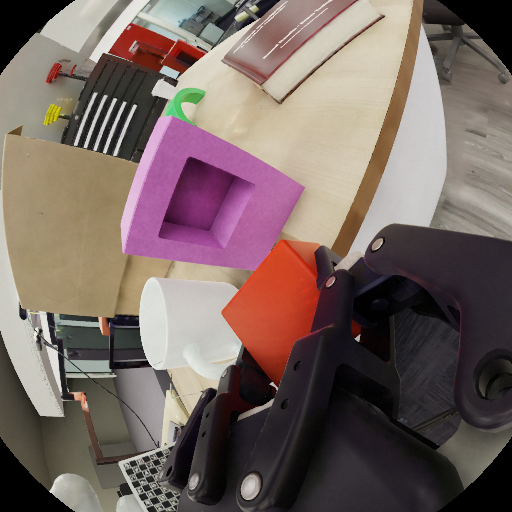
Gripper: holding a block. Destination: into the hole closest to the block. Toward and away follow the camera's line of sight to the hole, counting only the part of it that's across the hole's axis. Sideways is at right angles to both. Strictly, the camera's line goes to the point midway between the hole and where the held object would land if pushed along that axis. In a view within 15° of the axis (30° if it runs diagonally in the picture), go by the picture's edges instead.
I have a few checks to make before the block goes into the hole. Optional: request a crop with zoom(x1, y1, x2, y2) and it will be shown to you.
zoom(100, 80, 380, 360)
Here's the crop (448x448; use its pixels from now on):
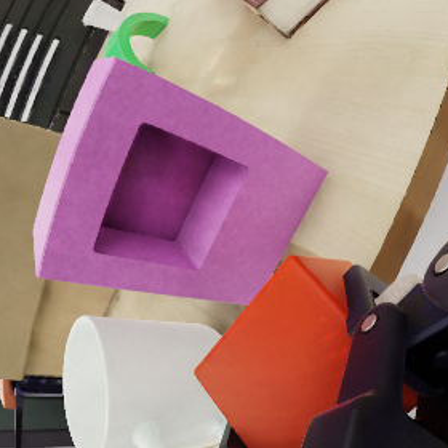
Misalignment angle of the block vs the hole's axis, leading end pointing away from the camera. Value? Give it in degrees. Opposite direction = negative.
-18
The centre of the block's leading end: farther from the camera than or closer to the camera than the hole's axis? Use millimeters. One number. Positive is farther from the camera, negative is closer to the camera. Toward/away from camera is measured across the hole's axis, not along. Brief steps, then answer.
Leading end at (276, 310), hole at (173, 206)
Gap along the axis ≈ 55.1 mm
Pushed straight in, it lands at (205, 239)
Its miss has a component of 46.7 px farther from the camera
Scale that way ≈ 1.86 px/mm
Offset = 46.7 / 1.86 = 25.1 mm
So: 25.1
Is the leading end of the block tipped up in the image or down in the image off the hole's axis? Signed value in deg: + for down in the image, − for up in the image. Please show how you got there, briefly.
Leading end at (276, 310)
30 mm back along its center line: (333, 375)
If it were straight, that would be at (333, 367)
The difference has a component of 6.4 px down in the image
At about 3.16 px/mm, that's 6.4 / 3.16 = 2.0 mm
Its tail end leans asin(2.0 / 30) = 4° that way, so its leading end points up in the image
So: -4
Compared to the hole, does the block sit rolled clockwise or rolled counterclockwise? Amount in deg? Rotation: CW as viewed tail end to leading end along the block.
clockwise, 1°
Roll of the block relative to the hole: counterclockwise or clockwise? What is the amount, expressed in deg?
clockwise, 1°
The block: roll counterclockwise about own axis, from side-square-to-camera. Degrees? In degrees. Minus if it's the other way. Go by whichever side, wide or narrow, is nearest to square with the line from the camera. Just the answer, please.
25
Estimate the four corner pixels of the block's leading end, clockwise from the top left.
(287, 249), (348, 258), (270, 344), (189, 370)
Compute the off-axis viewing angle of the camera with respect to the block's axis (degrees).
73°
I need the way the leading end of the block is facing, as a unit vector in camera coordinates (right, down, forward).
[-0.60, -0.70, 0.39]
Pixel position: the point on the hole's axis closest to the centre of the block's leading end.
(242, 275)
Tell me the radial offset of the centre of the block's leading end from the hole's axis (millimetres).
25.1 mm
